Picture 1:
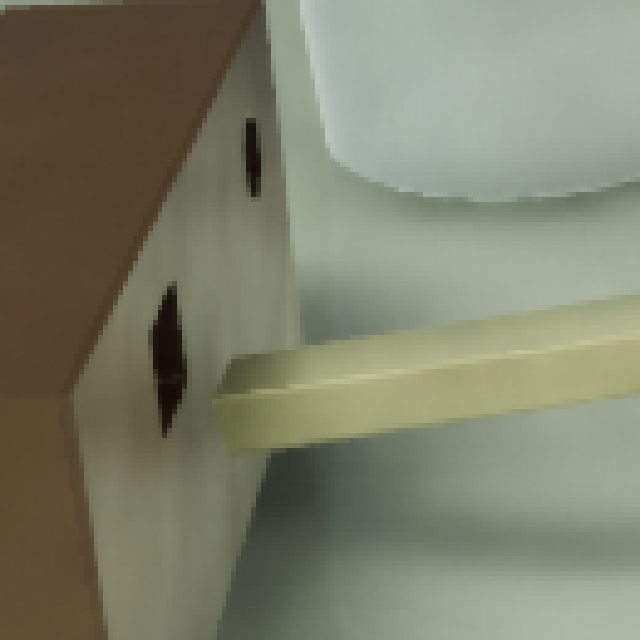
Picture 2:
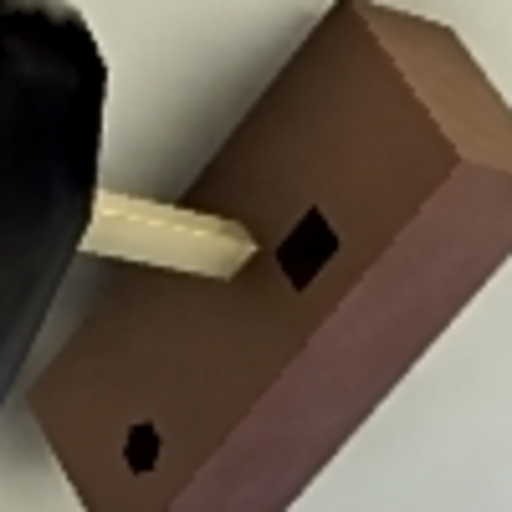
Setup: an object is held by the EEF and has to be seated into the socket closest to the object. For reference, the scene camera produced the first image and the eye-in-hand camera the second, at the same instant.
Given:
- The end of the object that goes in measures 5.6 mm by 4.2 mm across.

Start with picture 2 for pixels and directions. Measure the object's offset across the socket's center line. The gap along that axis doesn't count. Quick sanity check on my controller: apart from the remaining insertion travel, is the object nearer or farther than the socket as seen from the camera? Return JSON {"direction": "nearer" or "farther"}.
{"direction": "farther"}
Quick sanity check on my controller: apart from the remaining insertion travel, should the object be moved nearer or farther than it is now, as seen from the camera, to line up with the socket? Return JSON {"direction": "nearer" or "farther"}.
{"direction": "nearer"}
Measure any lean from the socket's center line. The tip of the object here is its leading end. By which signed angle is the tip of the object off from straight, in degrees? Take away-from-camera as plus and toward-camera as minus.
+11.8°
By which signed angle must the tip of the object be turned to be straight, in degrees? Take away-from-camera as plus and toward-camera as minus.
-11.8°
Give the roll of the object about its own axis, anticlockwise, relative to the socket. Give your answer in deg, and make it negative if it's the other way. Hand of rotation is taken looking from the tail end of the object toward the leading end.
2.0
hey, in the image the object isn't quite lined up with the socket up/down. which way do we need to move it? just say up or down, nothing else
up
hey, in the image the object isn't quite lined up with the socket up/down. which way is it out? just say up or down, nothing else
down
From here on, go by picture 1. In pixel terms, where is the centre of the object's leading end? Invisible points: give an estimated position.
[232, 406]
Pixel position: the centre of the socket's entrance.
[169, 357]
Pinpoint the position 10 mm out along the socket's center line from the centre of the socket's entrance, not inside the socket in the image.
[343, 349]
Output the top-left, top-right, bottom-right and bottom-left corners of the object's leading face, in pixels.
[234, 355], [253, 414], [231, 459], [210, 398]
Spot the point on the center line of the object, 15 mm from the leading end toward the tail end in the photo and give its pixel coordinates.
[468, 369]
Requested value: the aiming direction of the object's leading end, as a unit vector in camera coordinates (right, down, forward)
[-0.97, 0.16, 0.20]
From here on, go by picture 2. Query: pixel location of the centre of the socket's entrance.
[307, 249]
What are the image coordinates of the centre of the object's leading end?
[232, 250]
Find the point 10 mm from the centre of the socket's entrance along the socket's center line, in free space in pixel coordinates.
[244, 235]
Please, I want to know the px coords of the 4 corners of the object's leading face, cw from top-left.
[237, 220], [258, 246], [228, 280], [207, 255]
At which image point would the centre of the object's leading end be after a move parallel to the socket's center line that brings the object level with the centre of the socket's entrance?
[243, 253]
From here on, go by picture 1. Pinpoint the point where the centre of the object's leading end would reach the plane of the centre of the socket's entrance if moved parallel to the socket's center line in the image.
[203, 408]
